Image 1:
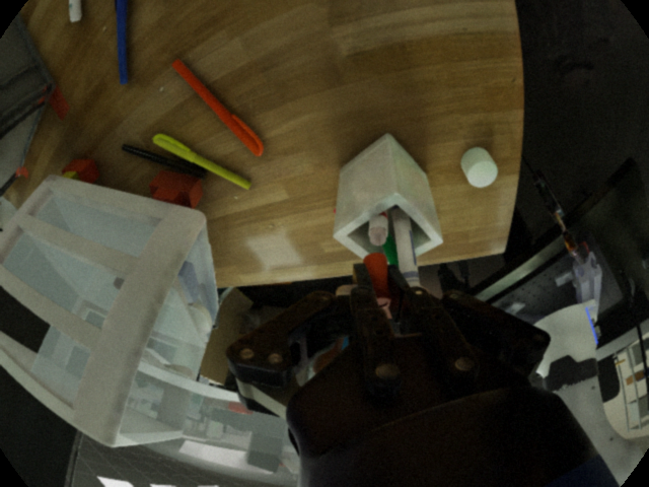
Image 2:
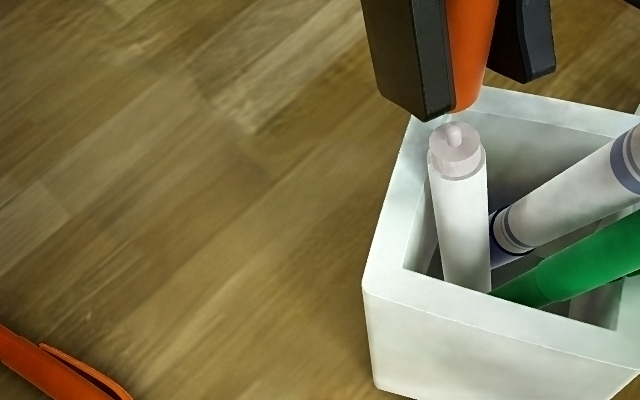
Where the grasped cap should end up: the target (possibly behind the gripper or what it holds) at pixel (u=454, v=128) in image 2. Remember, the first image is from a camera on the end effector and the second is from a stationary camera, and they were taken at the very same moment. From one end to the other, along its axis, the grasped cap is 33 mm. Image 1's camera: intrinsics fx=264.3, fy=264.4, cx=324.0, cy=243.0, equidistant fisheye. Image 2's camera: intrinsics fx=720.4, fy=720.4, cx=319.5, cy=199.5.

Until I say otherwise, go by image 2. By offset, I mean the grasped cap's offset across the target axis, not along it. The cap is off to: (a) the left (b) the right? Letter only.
a
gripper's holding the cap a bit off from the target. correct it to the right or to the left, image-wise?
to the right
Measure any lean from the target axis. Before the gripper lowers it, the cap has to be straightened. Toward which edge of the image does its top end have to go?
Left
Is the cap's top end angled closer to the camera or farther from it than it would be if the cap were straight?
It's angled farther from the camera.
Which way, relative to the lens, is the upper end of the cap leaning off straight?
Away from the lens
